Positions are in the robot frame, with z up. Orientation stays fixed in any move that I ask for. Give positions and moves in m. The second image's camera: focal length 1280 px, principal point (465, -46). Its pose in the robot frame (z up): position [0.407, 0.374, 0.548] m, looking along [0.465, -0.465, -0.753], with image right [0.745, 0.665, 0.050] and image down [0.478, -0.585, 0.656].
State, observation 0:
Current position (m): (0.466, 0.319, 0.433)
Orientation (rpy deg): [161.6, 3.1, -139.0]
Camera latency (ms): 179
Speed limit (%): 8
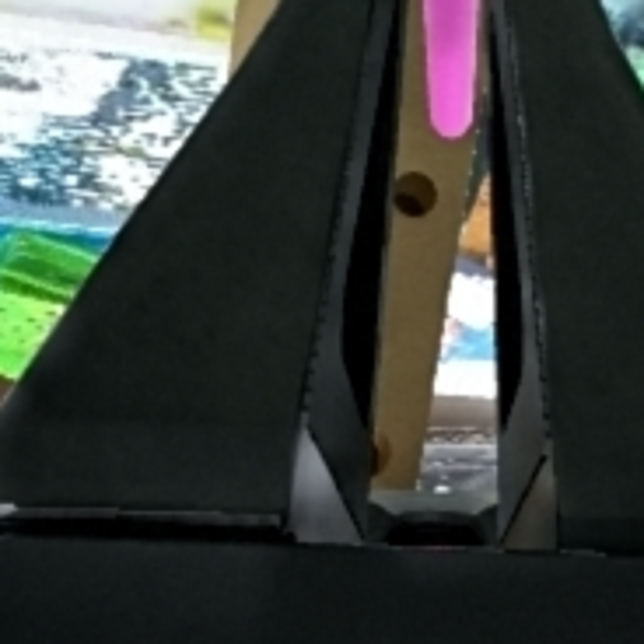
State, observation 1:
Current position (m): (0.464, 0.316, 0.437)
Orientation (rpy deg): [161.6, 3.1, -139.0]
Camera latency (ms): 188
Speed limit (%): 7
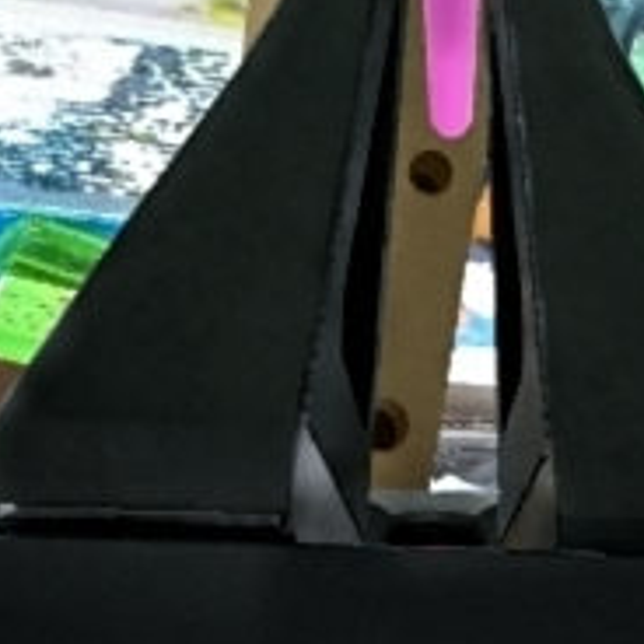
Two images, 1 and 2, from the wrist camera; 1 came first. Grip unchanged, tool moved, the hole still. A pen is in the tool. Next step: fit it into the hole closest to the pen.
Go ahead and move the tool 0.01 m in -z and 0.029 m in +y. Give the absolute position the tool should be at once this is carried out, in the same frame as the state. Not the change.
(0.464, 0.345, 0.427)
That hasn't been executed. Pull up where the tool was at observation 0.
(0.466, 0.319, 0.433)
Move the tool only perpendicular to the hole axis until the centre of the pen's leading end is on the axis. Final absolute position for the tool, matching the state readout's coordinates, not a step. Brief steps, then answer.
Now at (0.464, 0.316, 0.437)
Move by (0.001, -0.001, 0.002)
x: 0.464 + 0.001 = 0.465
y: 0.316 - 0.001 = 0.315
z: 0.437 + 0.002 = 0.439
=> (0.465, 0.315, 0.439)
